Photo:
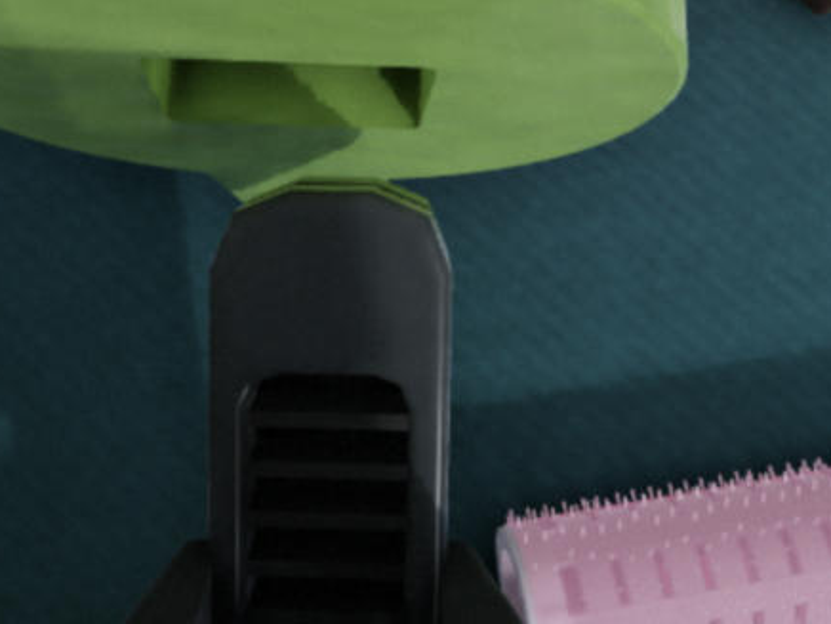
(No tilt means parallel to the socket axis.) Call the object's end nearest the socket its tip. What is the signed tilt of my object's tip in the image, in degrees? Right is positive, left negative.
-1.6°

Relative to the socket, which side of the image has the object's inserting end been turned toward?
Left

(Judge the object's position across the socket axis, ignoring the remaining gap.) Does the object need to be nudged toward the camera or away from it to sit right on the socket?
Away from it

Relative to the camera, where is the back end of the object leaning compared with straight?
Away from the camera

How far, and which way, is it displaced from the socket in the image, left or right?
4.5 mm right

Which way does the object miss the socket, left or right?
right

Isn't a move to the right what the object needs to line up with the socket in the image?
No
